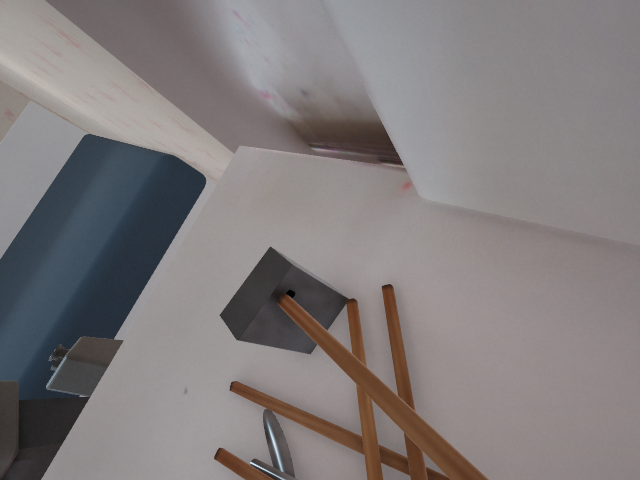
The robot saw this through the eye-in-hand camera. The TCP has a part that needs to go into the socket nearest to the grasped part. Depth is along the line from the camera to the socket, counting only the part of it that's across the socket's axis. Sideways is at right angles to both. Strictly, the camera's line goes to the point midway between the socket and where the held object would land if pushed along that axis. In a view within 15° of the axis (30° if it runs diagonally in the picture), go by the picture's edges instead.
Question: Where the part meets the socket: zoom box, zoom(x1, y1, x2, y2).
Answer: zoom(230, 240, 330, 340)
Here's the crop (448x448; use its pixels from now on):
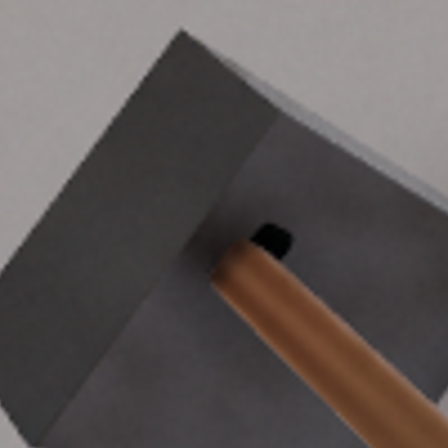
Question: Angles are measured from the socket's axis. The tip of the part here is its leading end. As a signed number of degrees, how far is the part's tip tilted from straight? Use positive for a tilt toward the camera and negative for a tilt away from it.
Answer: -4°
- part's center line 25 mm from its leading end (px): (349, 374)
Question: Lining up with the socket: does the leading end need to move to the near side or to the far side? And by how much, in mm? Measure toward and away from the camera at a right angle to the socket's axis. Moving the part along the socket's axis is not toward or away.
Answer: far side, 3.9 mm
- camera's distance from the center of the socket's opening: 17.1 cm
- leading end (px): (236, 265)
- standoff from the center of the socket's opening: 1.2 mm
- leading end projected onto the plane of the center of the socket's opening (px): (231, 260)
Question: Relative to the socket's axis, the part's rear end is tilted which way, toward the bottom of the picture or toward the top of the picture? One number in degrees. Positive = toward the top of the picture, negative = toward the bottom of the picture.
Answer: 1
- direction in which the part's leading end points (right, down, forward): [-0.63, -0.37, 0.69]
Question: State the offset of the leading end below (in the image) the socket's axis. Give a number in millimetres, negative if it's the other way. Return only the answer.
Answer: 3.6
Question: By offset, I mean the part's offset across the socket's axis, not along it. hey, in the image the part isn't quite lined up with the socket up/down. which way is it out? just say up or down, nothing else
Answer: down
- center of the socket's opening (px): (263, 253)
